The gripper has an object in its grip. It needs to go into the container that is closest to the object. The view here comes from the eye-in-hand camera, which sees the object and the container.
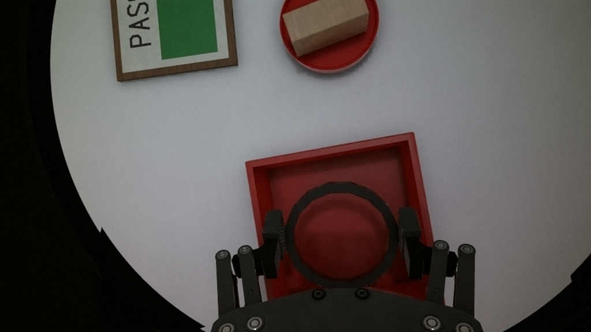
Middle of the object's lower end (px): [340, 234]
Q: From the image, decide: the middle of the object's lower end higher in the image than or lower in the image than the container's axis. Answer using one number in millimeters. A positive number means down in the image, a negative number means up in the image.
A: 0.3
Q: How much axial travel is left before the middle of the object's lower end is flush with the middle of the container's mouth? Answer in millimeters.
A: Unclear when looking along the axis: about 2 to 24 mm. A side view would settle it.
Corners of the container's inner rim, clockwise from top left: [251, 166], [408, 139], [438, 302], [276, 321]
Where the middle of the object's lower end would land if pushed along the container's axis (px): [341, 232]
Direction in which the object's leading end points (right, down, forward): [0.12, -0.19, 0.97]
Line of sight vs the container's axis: 8 degrees
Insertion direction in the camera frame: [0.13, 0.02, 0.99]
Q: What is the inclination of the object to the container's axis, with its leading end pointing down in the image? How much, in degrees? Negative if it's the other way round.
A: -12
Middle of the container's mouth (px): [341, 232]
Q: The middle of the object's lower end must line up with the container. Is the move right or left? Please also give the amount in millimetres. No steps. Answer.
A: Right, 0.3 mm
